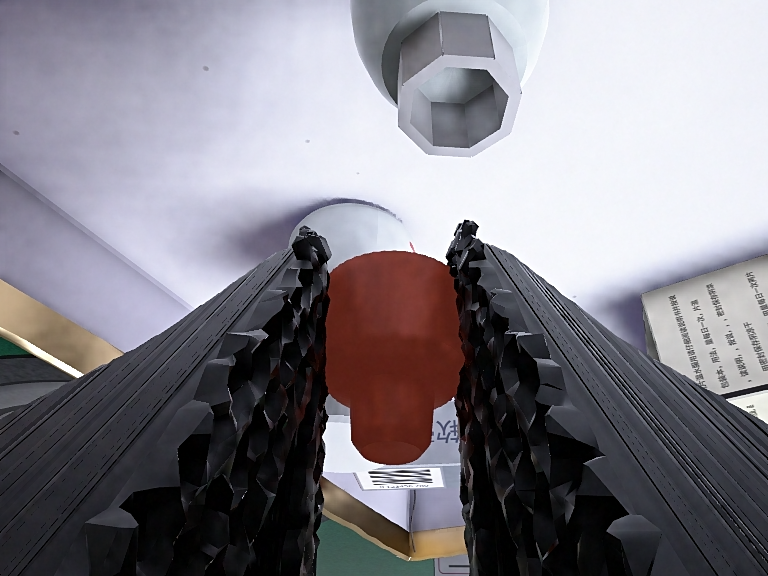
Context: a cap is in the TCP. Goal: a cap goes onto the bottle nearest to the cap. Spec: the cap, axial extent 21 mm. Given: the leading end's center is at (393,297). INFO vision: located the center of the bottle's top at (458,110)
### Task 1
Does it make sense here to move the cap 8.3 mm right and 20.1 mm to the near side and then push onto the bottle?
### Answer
Yes. It's already straight, so go ahead.
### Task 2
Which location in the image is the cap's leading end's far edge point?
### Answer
(397,337)
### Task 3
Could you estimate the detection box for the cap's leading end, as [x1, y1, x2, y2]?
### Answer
[320, 249, 466, 337]
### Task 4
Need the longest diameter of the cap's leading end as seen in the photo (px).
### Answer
147 px
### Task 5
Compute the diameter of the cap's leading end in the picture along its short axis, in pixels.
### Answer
88 px
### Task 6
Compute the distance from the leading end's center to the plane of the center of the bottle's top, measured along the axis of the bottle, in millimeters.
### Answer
11.4 mm
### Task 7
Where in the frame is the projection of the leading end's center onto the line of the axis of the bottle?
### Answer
(463,176)
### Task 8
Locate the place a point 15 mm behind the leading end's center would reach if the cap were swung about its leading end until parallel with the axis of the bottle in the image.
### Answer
(391,401)
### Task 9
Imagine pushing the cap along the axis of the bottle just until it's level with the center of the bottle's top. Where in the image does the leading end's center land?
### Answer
(394,233)
